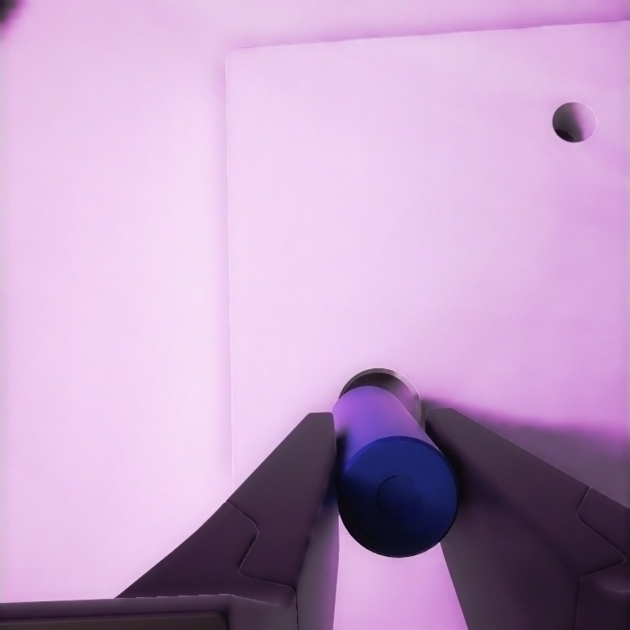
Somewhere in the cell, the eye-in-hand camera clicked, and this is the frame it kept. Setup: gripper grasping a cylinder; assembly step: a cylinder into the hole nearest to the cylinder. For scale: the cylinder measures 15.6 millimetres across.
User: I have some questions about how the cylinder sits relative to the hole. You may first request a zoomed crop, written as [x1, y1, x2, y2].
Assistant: [260, 330, 470, 540]
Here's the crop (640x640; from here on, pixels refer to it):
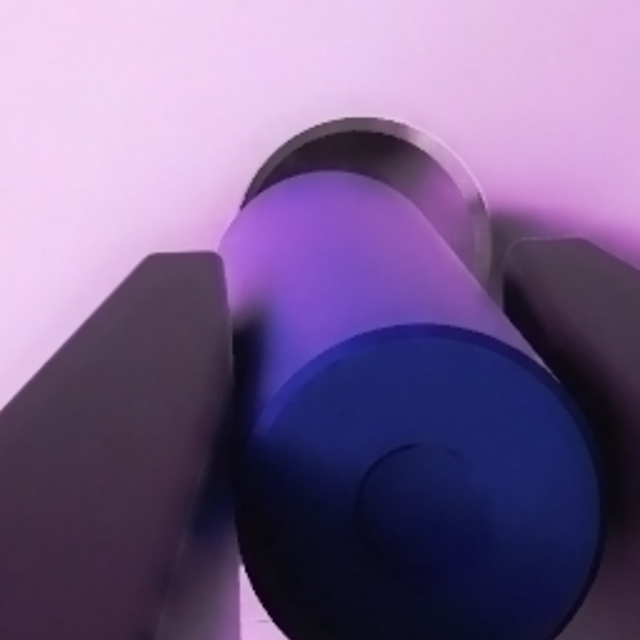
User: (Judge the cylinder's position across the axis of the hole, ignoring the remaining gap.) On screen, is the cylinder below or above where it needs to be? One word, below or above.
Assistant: below
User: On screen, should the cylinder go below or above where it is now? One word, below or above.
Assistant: above
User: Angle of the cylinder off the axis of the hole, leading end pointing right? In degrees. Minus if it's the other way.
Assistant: -4
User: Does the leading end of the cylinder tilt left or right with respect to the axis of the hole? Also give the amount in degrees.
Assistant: Left, 4°
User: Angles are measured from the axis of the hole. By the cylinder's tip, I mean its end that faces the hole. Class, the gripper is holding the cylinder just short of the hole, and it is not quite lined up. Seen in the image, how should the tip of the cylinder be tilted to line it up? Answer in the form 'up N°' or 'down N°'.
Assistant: down 10°
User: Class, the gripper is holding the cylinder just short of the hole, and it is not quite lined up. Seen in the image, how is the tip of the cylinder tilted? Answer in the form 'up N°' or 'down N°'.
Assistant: up 10°
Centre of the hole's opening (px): (363, 244)
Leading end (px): (329, 289)
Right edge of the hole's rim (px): (491, 244)
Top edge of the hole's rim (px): (361, 117)
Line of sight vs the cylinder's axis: 12°
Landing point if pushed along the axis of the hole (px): (329, 288)
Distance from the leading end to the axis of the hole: 4 mm
